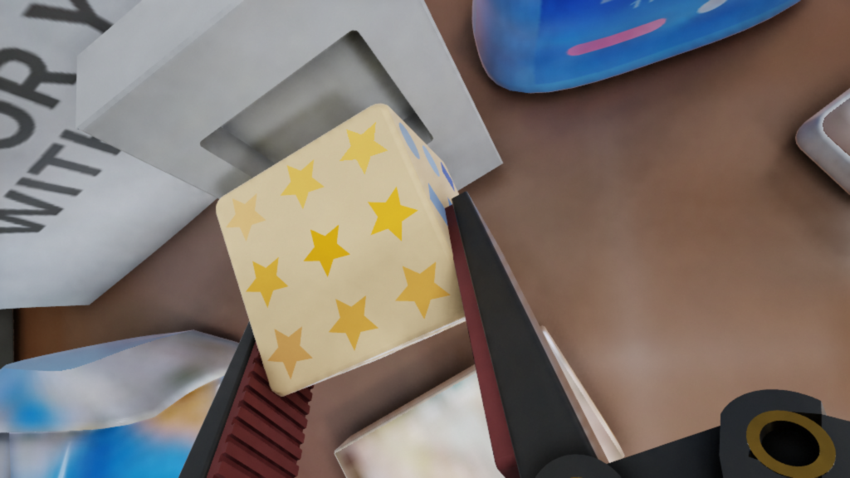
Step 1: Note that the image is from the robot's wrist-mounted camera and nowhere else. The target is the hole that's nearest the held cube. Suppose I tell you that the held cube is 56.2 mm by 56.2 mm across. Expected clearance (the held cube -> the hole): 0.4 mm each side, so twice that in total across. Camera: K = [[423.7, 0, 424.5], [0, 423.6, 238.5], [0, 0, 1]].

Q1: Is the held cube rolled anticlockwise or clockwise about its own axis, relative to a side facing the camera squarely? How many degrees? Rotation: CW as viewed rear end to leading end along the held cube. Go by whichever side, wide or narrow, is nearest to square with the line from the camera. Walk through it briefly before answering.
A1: Across its leading end, its midline runs from [275, 216] to [418, 134]
Square to the camera, that would run from [258, 209] to [423, 148]
So it's rolled about 22° anticlockwise
=> 22 degrees anticlockwise
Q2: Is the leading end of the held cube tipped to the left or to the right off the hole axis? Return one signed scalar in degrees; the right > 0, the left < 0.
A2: -1
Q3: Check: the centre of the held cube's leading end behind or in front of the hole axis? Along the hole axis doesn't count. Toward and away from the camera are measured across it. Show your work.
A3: Leading end at [343, 177], hole at [331, 141]
Gap along the axis ≈ 15.5 mm
Pushed straight in, it lands at [330, 144]
Its miss has a component of 2.2 px away from the viewer
Scale that way ≈ 2.14 px/mm
Offset = 2.2 / 2.14 = 1.0 mm
=> Behind
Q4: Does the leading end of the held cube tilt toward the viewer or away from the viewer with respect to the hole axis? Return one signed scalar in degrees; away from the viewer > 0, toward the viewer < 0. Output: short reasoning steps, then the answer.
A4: If it were straight, the held cube would be seen about 51° from end-on
It's seen about 65° from end-on
Its rear end leans 65 - 51 = 14° away from the viewer, so its leading end points toward the viewer
=> -14
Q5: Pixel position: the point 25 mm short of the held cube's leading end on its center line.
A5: [371, 247]
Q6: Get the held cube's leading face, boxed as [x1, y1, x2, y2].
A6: [209, 95, 443, 227]
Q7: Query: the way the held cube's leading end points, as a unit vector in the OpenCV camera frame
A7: [-0.39, -0.89, 0.23]
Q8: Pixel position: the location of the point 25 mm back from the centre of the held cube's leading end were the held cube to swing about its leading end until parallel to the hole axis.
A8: [367, 240]
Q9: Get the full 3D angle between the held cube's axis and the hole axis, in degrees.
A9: 14
